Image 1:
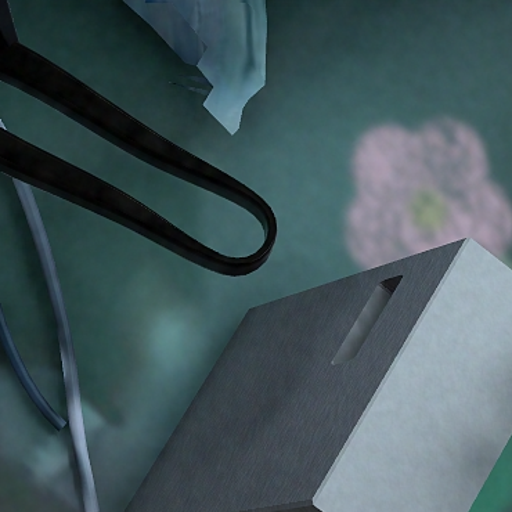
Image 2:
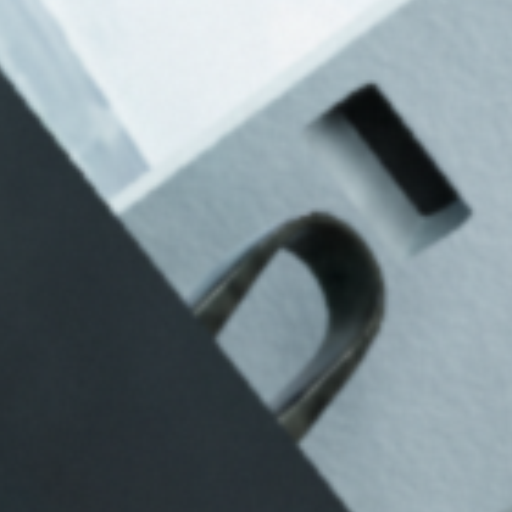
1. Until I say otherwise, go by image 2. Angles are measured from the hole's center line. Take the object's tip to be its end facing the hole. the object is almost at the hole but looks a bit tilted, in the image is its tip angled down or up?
its tip is angled up.
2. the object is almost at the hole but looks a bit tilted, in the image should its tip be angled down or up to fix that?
its tip should be angled down.
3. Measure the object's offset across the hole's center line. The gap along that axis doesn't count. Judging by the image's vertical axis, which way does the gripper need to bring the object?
Up
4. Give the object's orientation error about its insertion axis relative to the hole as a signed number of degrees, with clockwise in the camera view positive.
2°
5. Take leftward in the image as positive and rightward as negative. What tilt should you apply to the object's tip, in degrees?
13°
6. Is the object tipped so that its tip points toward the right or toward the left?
Its tip points toward the right.
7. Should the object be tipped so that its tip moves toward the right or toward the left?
Its tip should move toward the left.
